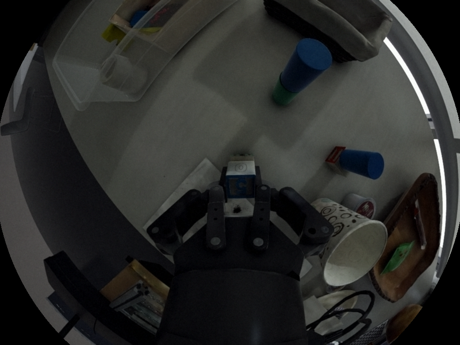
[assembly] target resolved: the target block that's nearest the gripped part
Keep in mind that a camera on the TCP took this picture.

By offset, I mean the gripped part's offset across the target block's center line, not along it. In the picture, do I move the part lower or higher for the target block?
Move it higher in the picture.
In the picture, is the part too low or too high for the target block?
It's too low in the picture.
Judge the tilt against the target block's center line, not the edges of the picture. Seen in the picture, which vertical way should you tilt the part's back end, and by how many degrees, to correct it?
Up, 21°
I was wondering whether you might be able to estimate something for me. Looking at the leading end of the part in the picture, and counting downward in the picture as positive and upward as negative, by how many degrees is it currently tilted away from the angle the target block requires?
-21°
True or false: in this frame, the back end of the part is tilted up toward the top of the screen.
False
